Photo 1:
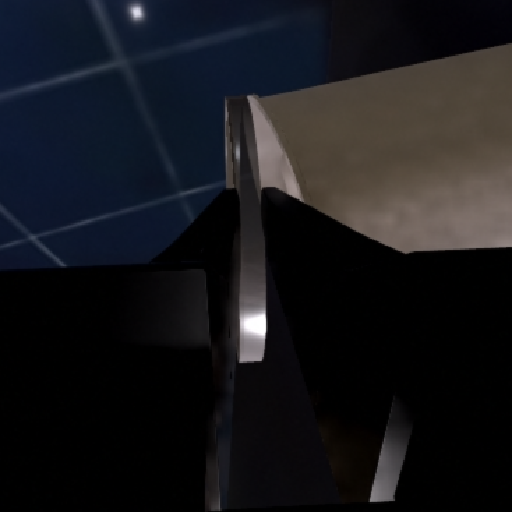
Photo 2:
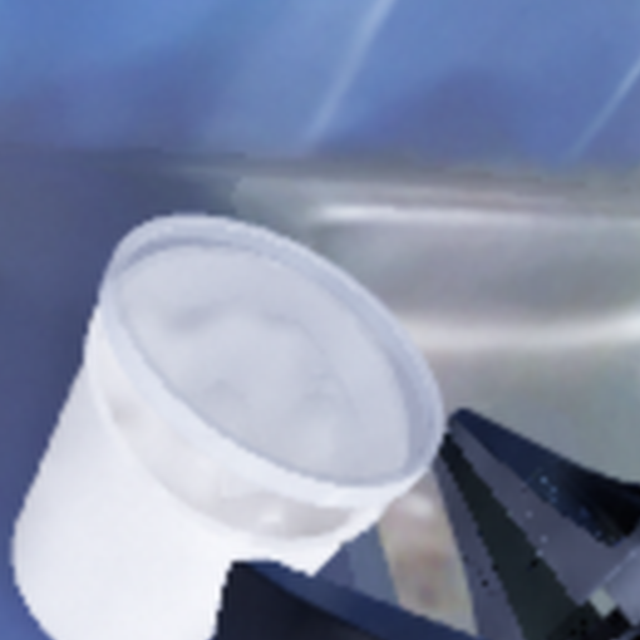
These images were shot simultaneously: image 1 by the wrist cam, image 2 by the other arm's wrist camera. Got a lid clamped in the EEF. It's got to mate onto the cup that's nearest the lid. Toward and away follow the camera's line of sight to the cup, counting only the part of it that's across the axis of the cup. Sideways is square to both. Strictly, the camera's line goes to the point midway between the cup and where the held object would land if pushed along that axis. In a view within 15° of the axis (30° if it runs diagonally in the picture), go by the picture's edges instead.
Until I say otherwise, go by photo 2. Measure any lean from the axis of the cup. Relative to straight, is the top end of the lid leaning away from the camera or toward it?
It leans 13.4 degrees away from the camera.
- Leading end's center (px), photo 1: (249,222)
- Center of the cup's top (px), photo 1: (278,215)
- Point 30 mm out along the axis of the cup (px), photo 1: (216,233)
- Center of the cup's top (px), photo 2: (255,386)
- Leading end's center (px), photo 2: (272,358)
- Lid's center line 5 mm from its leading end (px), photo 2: (279,346)
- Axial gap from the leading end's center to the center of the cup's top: 14 mm
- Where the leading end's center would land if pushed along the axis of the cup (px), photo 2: (254,383)
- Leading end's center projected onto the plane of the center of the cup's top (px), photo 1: (278,214)
